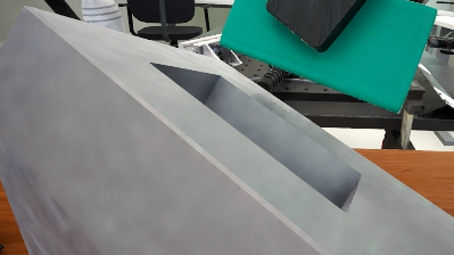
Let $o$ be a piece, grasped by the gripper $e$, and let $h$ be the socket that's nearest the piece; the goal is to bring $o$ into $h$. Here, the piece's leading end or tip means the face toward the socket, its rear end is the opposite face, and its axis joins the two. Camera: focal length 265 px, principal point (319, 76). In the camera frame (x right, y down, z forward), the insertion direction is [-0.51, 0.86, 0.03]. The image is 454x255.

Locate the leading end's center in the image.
(311, 80)
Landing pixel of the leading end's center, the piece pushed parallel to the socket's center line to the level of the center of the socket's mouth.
(285, 123)
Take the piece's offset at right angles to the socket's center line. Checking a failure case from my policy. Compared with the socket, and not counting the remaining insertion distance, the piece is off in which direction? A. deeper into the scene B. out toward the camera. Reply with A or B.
A
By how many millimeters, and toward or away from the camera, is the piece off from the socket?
11.8 mm away from the camera.
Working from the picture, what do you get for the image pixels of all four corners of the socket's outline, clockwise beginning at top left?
(146, 61), (220, 75), (362, 174), (346, 213)
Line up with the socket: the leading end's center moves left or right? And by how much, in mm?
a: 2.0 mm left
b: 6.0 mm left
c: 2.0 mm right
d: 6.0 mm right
b
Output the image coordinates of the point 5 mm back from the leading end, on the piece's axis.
(316, 66)
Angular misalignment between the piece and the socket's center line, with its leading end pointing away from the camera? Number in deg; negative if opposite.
-3
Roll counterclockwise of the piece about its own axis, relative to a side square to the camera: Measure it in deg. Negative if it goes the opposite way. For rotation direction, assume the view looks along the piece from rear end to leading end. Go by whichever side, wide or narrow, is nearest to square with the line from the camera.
-19
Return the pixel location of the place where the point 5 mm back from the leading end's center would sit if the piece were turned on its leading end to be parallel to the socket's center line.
(319, 67)
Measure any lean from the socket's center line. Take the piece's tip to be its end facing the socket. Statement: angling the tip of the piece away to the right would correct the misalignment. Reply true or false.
false
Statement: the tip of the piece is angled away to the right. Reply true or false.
true
